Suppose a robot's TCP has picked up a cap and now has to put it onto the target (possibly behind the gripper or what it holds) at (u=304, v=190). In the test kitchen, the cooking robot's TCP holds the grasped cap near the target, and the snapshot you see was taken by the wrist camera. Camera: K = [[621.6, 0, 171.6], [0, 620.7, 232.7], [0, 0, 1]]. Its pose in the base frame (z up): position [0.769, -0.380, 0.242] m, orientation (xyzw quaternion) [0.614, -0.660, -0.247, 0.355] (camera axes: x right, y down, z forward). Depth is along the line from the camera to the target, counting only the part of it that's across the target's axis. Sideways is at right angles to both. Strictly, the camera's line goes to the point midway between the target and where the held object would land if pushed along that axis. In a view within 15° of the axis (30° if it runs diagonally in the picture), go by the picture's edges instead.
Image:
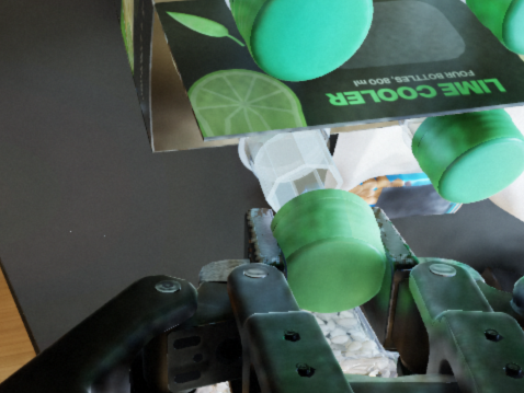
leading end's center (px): [321, 229]
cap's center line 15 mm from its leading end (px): [331, 272]
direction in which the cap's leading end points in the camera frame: [0.03, -0.66, 0.75]
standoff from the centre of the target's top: 13.9 mm
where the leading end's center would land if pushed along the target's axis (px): [305, 189]
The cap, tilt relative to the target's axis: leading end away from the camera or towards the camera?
away
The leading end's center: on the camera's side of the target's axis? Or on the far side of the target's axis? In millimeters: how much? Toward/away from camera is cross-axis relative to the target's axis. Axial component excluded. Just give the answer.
camera's side, 0.5 mm
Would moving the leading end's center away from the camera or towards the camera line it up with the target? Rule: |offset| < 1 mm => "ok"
ok
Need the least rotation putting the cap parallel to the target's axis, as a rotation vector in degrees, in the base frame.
[11, -9, 0]
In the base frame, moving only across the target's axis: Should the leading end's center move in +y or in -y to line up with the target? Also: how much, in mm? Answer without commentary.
0.0 mm
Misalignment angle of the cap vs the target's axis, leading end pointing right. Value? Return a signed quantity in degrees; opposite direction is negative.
+7
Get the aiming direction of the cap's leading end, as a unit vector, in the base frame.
[-0.16, -0.20, -0.97]
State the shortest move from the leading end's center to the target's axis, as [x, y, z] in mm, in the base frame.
[-0.5, 0.0, 0.0]
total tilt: 15 degrees
